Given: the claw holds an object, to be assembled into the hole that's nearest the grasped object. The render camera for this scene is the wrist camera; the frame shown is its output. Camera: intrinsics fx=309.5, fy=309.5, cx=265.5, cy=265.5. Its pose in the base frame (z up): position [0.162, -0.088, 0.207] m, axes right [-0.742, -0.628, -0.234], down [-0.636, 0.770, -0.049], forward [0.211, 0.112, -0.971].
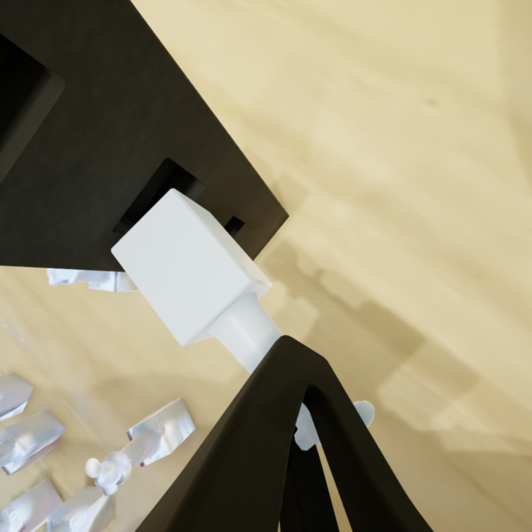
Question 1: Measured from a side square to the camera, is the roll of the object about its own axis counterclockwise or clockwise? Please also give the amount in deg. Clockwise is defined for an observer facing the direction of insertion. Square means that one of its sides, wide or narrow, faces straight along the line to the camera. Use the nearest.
Counterclockwise, 16°
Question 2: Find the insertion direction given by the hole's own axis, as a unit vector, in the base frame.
[1.00, 0.00, 0.00]
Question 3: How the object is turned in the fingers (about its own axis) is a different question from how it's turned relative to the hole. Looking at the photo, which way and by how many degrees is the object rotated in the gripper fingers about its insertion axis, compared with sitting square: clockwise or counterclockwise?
clockwise, 22°
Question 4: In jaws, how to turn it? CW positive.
-22°
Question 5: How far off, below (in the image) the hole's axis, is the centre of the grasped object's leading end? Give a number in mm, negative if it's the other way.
+5
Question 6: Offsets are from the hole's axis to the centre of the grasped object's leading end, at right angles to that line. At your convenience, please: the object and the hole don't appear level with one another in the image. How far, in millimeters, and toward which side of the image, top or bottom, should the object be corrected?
Toward the top, 5 mm
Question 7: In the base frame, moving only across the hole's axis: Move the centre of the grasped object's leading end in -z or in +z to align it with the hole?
-z
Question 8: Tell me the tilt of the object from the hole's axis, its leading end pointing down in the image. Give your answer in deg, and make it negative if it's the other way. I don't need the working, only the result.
-8
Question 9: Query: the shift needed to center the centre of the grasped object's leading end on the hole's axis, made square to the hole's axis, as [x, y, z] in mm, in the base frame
[0.0, -4.9, -1.0]
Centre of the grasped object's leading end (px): [164, 228]
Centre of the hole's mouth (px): [164, 206]
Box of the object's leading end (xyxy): [107, 185, 209, 260]
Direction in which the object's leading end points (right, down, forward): [-0.65, -0.73, 0.23]
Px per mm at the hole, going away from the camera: 1.9
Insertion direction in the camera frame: [-0.74, -0.64, 0.21]
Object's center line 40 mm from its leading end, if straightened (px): [264, 318]
